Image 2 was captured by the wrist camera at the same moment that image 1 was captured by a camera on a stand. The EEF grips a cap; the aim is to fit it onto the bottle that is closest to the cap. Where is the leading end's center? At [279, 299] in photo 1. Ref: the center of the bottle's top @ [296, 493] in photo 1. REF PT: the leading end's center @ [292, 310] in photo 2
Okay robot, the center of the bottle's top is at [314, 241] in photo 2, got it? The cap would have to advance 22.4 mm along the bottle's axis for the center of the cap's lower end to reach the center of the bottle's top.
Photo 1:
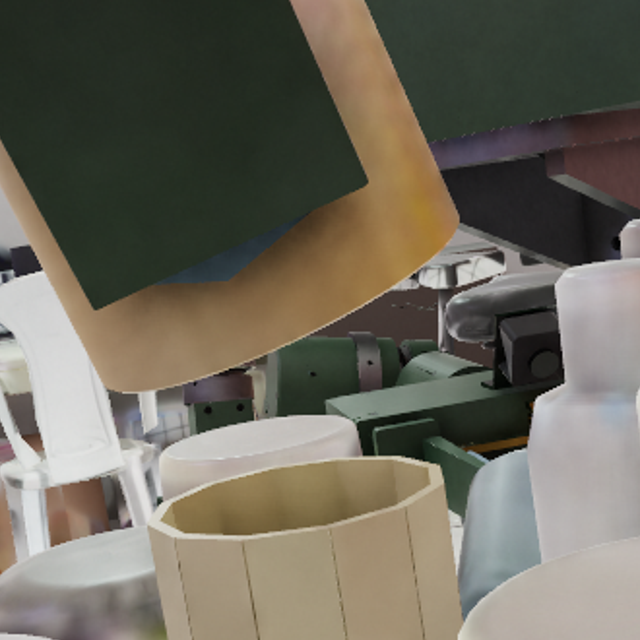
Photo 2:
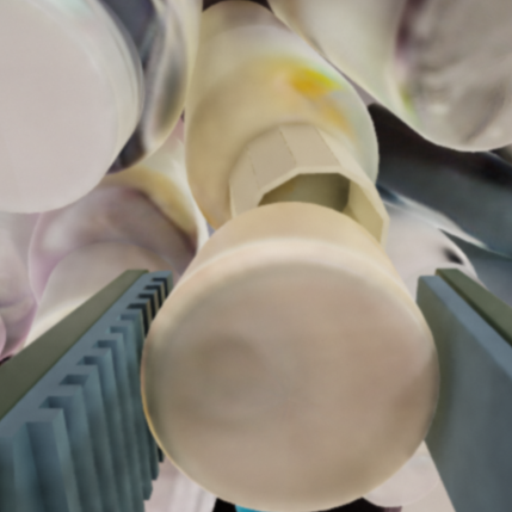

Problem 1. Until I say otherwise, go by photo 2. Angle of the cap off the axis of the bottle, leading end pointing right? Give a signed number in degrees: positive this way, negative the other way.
4

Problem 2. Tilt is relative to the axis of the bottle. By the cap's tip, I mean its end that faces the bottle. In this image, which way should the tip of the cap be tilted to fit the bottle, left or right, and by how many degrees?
Left, 4 degrees

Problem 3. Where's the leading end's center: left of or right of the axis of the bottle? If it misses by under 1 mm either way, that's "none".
Left

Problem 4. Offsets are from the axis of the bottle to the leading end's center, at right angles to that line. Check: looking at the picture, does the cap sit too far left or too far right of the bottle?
Too far left

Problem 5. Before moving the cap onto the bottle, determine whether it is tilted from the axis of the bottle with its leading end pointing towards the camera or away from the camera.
Away

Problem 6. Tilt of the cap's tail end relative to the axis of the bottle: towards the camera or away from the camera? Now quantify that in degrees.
17 deg towards

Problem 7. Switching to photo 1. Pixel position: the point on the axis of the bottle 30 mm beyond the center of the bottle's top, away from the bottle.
[254, 227]

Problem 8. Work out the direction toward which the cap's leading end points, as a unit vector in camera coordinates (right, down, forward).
[0.41, 0.86, 0.30]

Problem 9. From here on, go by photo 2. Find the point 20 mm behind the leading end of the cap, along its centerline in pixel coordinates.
[293, 356]

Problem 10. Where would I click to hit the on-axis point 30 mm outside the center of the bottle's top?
[348, 321]

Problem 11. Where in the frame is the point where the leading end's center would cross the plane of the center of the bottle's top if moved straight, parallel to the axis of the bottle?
[275, 252]

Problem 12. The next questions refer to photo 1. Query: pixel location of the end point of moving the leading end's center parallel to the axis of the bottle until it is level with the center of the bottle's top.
[313, 510]
